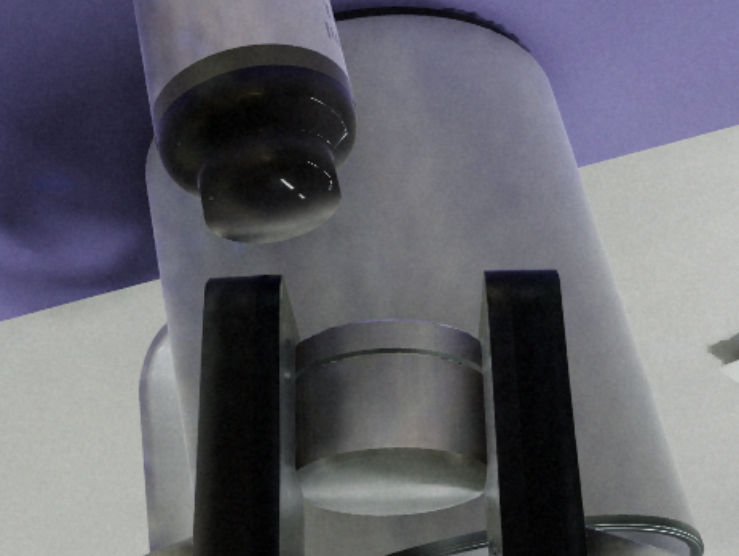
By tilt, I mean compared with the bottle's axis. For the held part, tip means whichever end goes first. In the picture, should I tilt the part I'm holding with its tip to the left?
Yes

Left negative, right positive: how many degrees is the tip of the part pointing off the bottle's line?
10°

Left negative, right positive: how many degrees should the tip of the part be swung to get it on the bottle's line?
-10°

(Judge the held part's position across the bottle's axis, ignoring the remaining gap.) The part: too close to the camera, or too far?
Too close

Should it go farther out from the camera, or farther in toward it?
Farther out from the camera, 4 mm.

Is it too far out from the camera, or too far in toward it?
Too far in toward the camera, 4 mm.

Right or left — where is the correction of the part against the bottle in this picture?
Left

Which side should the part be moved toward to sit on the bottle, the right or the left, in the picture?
left
